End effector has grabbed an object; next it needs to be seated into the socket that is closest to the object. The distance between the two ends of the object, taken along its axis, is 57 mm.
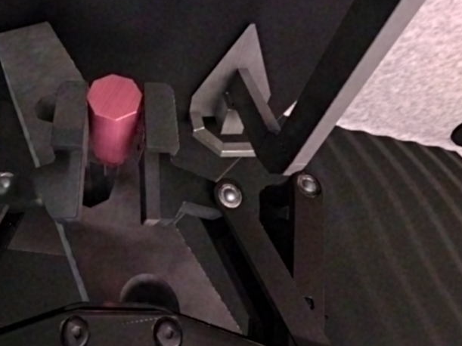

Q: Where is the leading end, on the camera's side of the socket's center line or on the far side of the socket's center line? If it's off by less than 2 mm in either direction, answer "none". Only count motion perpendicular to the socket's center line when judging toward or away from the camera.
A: none
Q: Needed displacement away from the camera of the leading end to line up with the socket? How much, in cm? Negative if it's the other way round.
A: -0.15
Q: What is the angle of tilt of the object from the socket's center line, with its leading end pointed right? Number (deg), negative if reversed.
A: 0
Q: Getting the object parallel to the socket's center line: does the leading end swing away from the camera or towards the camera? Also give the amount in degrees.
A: 9 degrees towards
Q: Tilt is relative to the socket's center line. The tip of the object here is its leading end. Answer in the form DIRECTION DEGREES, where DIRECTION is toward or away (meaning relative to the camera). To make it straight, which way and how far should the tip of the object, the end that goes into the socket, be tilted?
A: toward 9
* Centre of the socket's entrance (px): (89, 183)
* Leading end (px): (111, 177)
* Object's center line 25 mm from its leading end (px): (112, 150)
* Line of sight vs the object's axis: 21 degrees
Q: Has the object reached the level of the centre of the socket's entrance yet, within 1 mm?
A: Yes
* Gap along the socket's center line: 0.07 cm
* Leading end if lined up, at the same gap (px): (89, 182)
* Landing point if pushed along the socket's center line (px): (111, 178)
